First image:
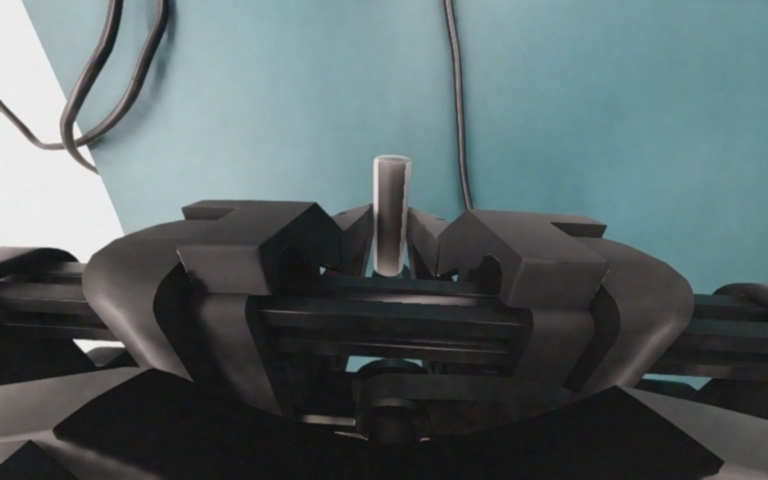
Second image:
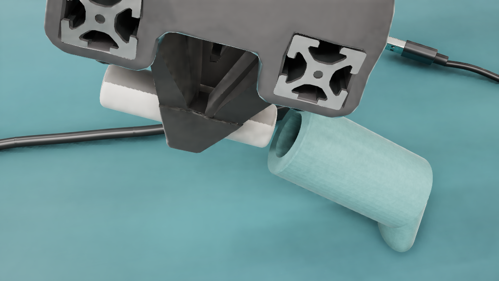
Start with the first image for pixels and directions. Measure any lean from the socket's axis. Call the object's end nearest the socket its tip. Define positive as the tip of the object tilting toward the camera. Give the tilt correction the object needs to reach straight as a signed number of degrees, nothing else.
-13

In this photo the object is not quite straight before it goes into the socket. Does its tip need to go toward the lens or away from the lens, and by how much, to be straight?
Away from the lens, 13°
